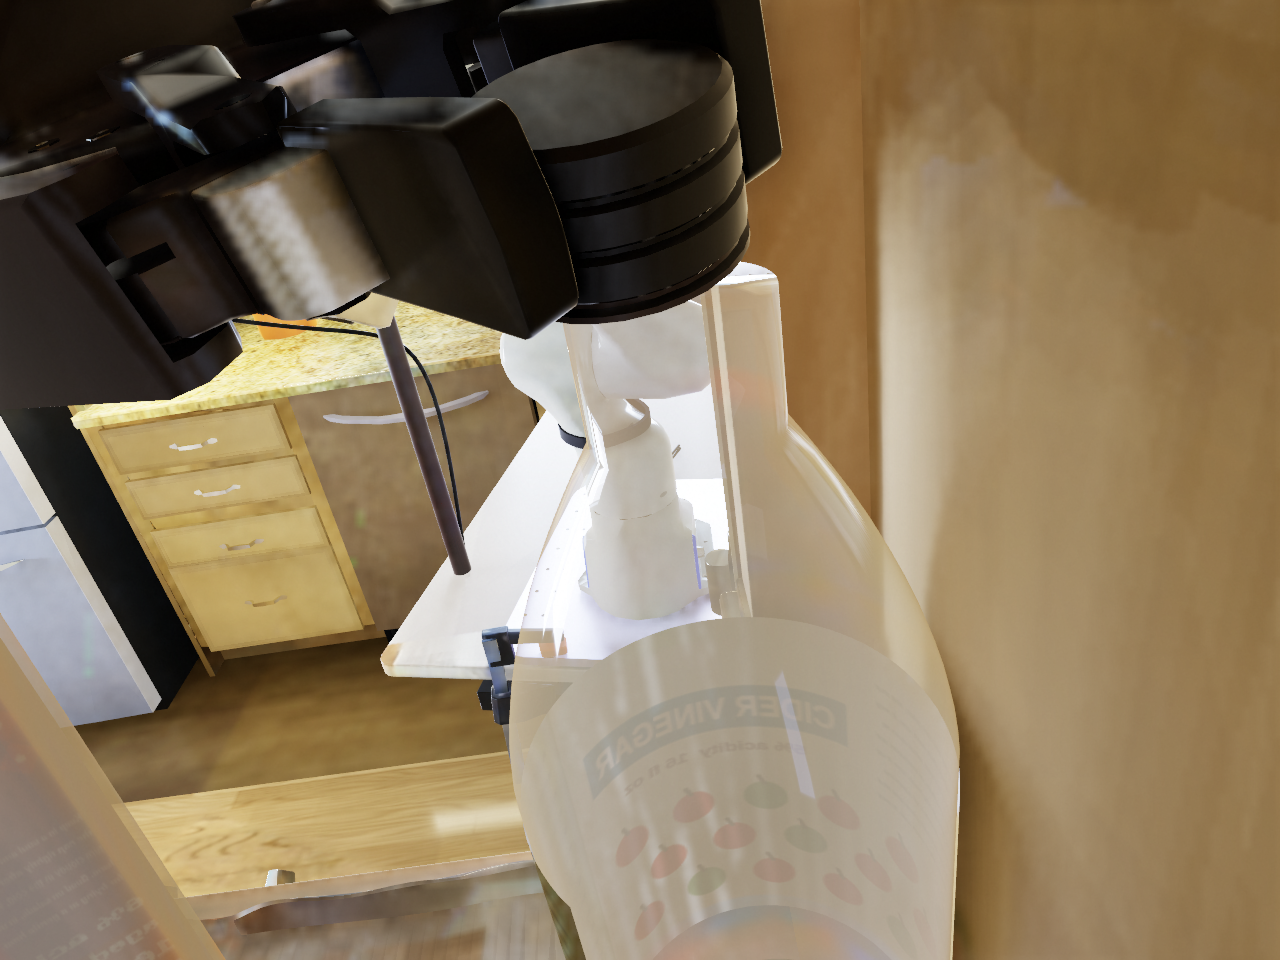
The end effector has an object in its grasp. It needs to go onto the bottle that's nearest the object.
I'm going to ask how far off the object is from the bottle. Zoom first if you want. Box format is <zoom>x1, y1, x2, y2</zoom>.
<zoom>350, 0, 850, 500</zoom>
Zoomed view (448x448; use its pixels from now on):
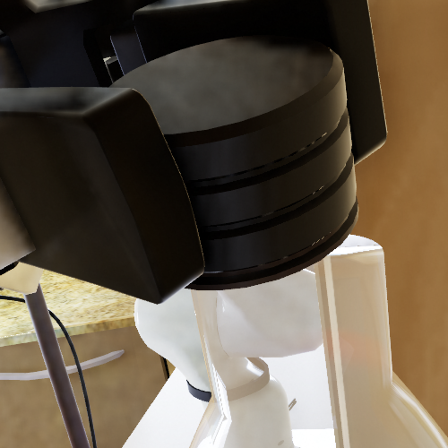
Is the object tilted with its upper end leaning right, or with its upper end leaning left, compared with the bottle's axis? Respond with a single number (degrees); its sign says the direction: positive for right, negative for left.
-3
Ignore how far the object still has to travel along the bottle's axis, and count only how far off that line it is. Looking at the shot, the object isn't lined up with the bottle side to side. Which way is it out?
Left
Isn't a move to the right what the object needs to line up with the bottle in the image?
Yes
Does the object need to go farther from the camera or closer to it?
Closer to the camera, by 5.1 mm.
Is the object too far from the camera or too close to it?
Too far from the camera, by 5.1 mm.
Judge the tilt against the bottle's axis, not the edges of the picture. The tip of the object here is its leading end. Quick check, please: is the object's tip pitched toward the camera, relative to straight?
No
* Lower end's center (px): (245,226)
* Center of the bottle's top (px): (285,263)
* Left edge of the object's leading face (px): (135,248)
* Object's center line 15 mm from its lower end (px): (220,113)
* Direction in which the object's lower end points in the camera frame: [0.18, 0.71, 0.68]
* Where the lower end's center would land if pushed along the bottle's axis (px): (250,257)
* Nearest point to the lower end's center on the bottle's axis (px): (280,231)
